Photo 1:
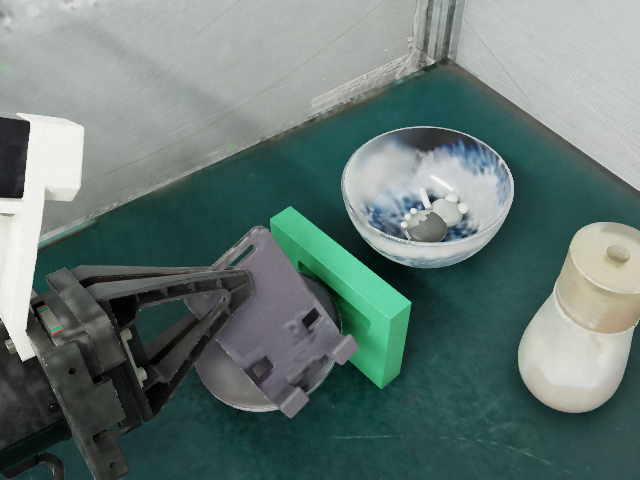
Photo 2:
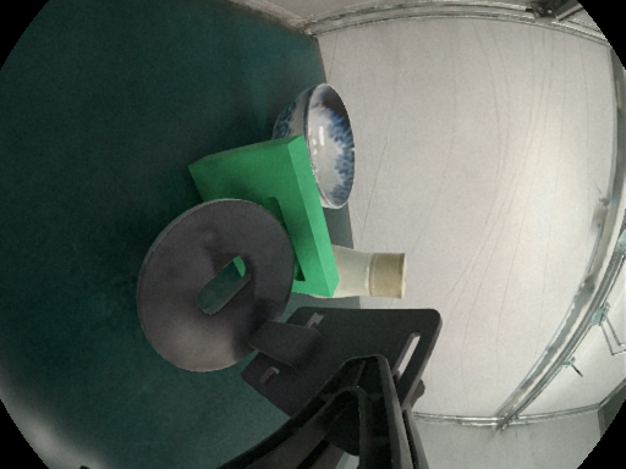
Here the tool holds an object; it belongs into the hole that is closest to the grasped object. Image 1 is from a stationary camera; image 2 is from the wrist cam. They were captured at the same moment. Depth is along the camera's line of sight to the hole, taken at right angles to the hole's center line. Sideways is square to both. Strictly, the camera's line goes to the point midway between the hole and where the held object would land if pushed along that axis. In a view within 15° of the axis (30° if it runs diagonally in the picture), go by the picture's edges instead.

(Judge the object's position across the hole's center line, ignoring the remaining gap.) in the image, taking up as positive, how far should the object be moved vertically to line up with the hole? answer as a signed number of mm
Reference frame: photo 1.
-8.9 mm
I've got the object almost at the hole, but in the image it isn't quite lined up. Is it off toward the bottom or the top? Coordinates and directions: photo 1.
top
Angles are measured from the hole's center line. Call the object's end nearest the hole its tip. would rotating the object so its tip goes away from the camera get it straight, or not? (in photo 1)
yes
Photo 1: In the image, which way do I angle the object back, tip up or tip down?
Tip down
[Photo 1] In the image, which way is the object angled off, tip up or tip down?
Tip up
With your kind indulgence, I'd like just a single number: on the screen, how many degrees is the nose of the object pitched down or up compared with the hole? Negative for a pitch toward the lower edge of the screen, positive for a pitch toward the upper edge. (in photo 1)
+8°
